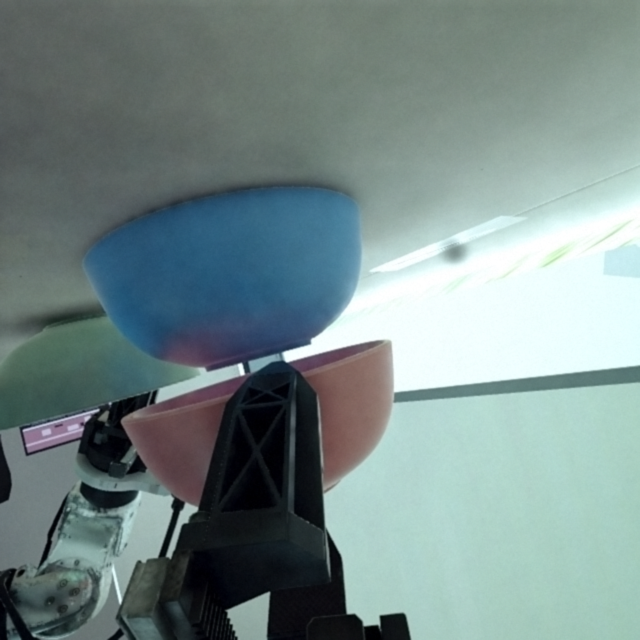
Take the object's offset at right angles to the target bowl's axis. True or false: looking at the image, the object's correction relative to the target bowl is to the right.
True
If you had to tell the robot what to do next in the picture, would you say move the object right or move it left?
I'd say move it right.
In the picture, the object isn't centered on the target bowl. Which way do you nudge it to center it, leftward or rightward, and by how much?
Rightward, 1 mm
